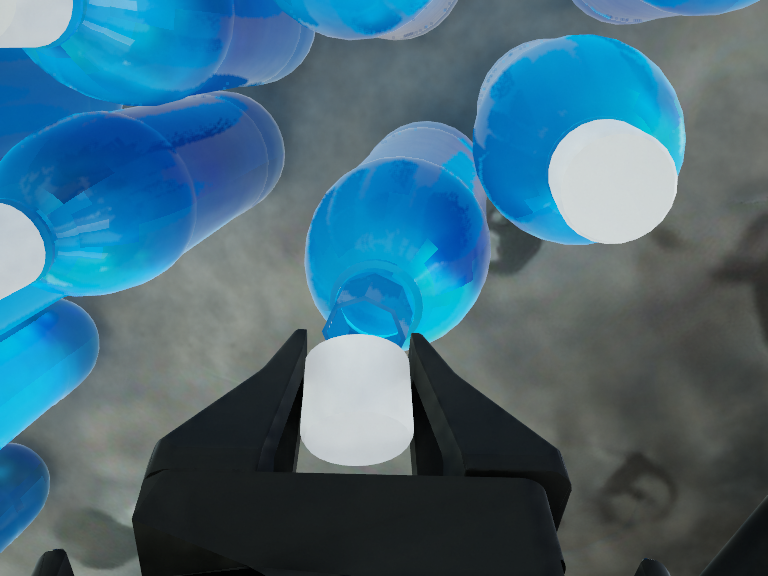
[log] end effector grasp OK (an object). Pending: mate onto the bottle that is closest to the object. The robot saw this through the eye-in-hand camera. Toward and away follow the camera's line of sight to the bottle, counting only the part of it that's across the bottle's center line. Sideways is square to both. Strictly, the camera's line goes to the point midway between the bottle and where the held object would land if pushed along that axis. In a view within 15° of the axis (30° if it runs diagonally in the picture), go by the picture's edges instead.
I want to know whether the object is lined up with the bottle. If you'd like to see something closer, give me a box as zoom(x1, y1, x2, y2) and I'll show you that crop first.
zoom(210, 250, 450, 490)
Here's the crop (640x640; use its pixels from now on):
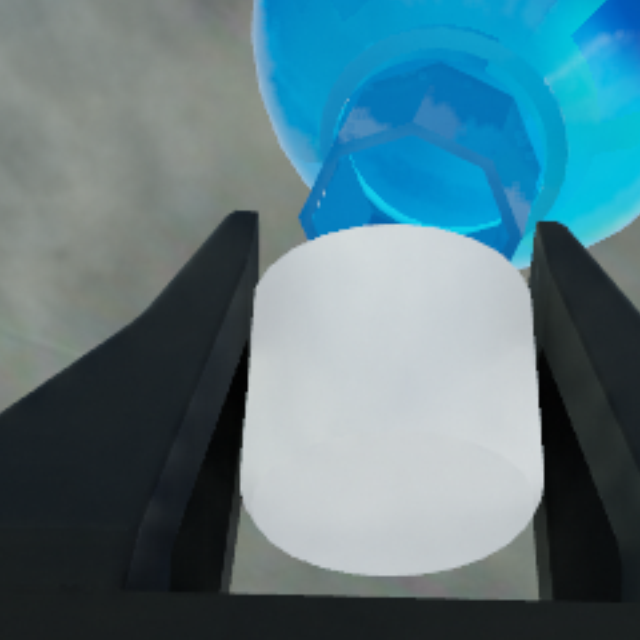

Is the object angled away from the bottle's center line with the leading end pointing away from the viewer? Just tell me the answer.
No

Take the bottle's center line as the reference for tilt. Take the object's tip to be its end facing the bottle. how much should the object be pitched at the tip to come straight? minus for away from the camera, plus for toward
-23°

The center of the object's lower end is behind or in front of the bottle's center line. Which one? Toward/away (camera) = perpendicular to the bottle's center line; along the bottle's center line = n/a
Behind

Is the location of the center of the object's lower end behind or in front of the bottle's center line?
Behind

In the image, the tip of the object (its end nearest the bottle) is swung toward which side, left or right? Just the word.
left

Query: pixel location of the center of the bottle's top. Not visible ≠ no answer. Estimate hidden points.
(409, 227)

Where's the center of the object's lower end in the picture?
(391, 312)

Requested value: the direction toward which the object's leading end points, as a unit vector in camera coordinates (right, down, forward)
[-0.03, -0.73, 0.68]

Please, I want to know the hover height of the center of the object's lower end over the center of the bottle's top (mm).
8.3 mm

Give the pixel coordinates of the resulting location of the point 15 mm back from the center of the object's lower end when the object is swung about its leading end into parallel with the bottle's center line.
(365, 379)

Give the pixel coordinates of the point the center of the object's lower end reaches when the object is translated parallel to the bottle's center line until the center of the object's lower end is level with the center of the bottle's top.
(404, 279)
